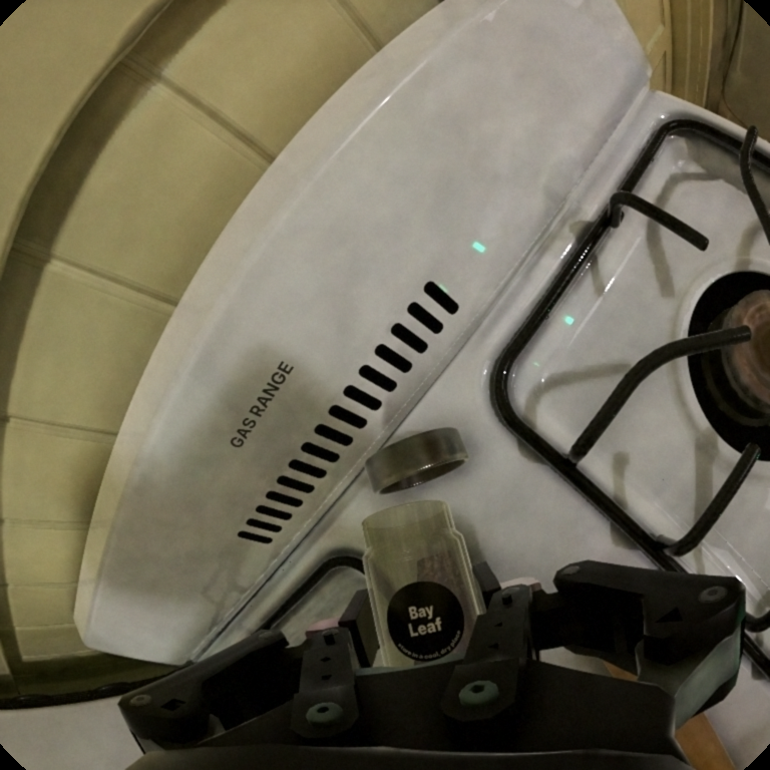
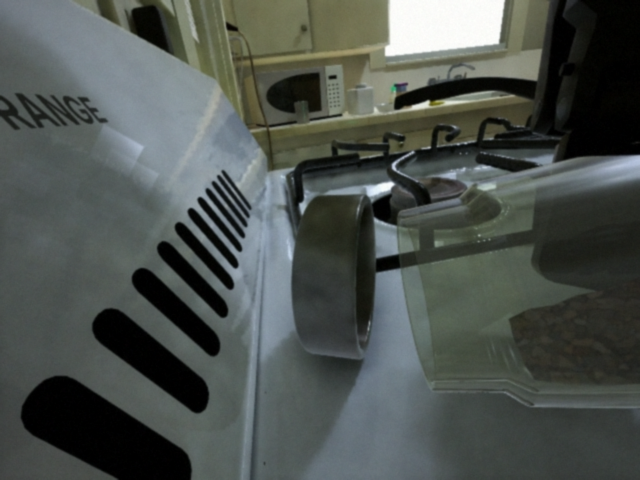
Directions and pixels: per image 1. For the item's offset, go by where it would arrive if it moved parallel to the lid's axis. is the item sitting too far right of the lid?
no
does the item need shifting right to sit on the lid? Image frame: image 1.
yes
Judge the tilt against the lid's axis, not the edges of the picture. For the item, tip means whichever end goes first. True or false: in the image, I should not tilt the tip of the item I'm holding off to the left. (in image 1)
False
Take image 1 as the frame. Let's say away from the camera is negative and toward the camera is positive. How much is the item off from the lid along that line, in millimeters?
-2.5 mm
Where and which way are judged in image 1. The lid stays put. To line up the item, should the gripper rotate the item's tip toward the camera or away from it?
Rotate the tip 12.2° toward the camera.
